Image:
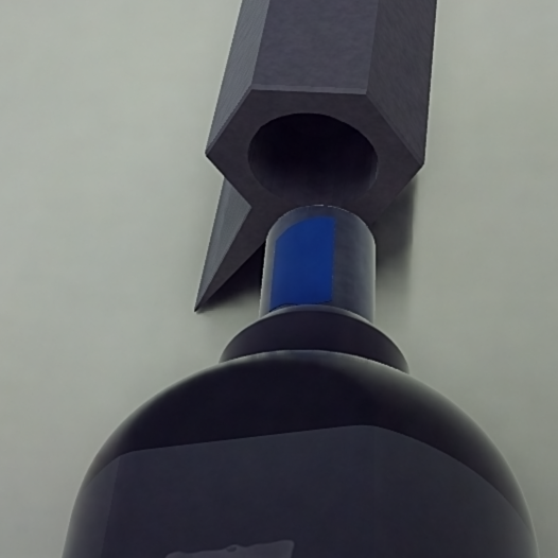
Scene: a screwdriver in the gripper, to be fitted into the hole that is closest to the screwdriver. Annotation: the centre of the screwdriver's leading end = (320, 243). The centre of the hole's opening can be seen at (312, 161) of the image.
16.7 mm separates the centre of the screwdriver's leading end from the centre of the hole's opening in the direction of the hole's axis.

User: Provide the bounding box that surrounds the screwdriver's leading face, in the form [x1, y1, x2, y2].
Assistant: [266, 202, 375, 282]
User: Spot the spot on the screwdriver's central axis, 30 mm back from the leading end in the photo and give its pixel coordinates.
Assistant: (306, 509)
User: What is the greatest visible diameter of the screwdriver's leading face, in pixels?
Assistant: 109 px
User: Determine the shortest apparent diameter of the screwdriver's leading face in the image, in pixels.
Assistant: 80 px
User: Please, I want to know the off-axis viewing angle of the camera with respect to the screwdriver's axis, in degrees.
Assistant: 43 degrees
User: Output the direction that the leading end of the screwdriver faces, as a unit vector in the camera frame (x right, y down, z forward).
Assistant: [0.06, -0.62, 0.78]
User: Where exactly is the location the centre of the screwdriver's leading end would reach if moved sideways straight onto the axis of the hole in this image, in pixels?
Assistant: (293, 281)
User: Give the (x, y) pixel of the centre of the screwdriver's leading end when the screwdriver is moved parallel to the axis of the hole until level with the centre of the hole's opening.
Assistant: (338, 122)
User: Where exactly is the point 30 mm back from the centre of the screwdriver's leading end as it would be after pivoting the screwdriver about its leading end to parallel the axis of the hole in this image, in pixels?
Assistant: (278, 530)
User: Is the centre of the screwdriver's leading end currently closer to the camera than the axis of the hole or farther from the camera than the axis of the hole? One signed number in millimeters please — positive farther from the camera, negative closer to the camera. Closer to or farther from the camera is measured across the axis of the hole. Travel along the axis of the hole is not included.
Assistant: -6
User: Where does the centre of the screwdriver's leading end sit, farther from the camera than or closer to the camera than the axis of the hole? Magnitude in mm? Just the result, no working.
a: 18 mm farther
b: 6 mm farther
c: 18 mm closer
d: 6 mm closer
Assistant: d
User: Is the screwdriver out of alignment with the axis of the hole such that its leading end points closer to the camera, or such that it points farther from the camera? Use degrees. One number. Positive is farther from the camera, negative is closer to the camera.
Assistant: 7
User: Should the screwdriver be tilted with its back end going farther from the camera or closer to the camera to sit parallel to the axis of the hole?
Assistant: farther
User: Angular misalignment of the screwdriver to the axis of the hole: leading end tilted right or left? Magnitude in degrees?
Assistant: left, 4 degrees
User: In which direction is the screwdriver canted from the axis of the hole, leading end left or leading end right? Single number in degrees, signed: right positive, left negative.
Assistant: -4
